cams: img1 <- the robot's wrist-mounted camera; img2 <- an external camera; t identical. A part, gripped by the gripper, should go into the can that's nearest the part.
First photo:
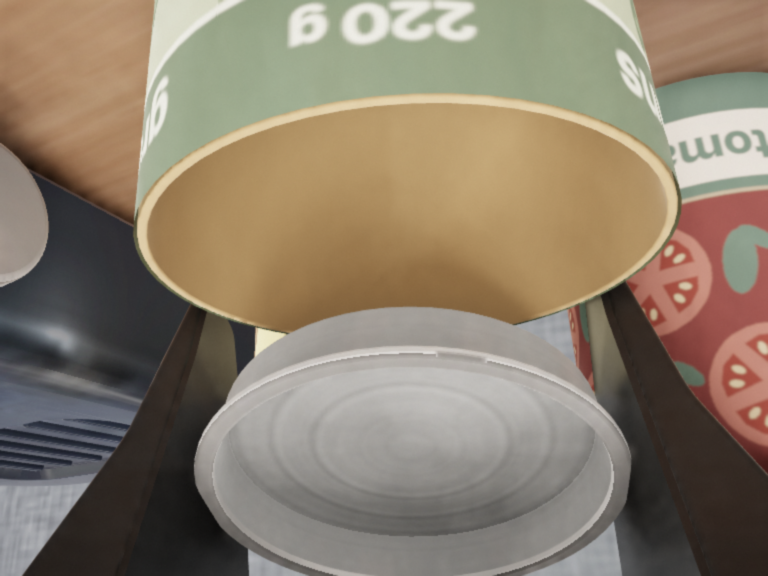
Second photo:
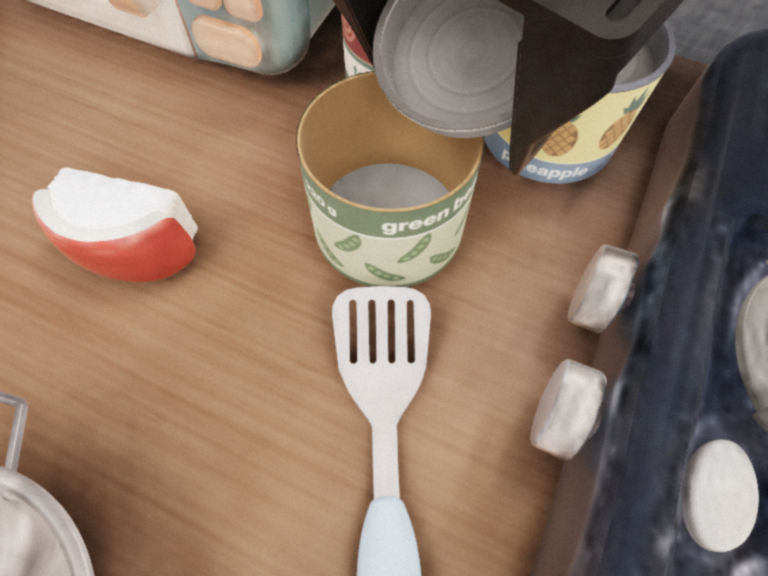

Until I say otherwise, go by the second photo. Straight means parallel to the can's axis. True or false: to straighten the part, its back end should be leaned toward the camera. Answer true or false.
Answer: false
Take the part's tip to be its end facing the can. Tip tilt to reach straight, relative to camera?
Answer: 20° toward the camera.
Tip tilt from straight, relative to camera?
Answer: 20° away from the camera.
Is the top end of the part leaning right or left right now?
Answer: Left
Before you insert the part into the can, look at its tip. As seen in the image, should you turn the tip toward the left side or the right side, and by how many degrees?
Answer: The left side, 15 degrees
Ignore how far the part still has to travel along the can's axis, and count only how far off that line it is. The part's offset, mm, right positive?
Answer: 25 mm
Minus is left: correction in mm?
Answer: -25 mm
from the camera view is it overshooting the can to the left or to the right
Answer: to the right
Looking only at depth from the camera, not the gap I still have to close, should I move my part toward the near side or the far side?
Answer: Toward the near side.
